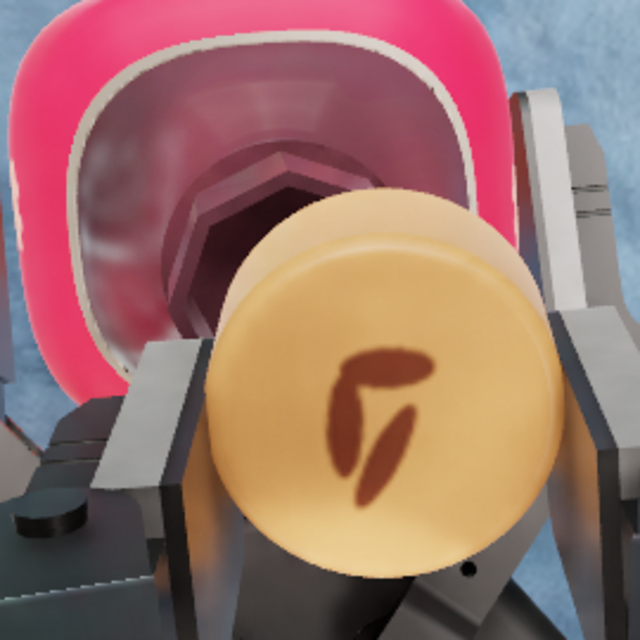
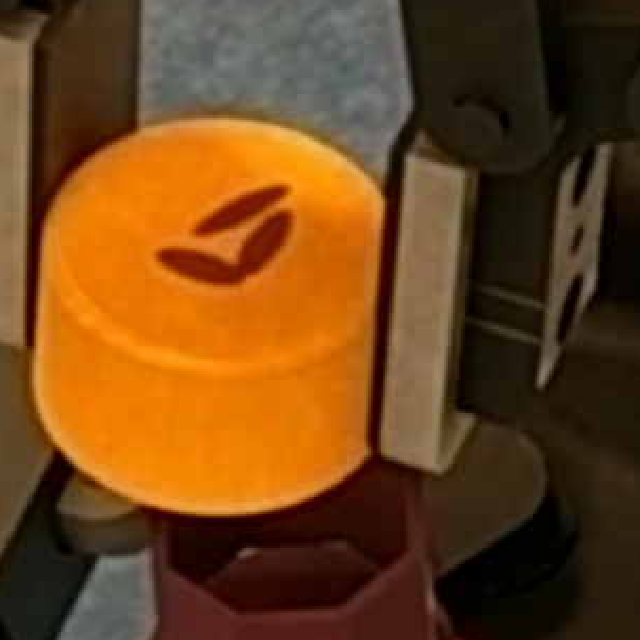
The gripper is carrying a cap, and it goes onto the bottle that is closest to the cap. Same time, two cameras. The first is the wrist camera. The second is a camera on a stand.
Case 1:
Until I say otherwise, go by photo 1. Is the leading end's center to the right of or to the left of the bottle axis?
Right
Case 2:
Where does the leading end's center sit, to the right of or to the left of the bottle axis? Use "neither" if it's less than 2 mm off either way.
Right
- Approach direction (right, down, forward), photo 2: [0.09, 0.70, 0.71]
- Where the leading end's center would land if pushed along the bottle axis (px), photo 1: (370, 320)
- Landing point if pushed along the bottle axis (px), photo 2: (223, 480)
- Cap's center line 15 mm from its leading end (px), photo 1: (385, 402)
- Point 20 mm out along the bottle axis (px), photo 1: (312, 347)
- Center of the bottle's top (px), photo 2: (286, 522)
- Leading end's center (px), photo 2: (213, 386)
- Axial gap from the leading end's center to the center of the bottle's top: 11.6 mm
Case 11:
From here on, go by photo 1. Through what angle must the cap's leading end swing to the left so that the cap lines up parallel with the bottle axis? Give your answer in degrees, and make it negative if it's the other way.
6
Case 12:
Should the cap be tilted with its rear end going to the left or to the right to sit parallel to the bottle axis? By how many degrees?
Right, 6°
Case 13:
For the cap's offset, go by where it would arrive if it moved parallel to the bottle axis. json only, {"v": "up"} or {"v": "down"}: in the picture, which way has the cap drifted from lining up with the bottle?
{"v": "down"}
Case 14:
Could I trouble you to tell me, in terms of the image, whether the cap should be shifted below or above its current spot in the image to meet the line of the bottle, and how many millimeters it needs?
Above, 2.5 mm
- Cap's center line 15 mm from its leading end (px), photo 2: (220, 262)
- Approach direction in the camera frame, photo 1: [-0.15, -0.17, 0.97]
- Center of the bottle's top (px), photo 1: (297, 298)
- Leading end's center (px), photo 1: (384, 349)
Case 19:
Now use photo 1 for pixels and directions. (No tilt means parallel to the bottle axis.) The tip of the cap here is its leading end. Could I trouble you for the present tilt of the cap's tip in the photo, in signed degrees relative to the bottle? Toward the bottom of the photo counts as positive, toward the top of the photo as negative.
-3°
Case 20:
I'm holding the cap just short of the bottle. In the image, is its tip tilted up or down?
Up
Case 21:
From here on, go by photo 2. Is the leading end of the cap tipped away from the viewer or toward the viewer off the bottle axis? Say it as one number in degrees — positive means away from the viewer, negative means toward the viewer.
0
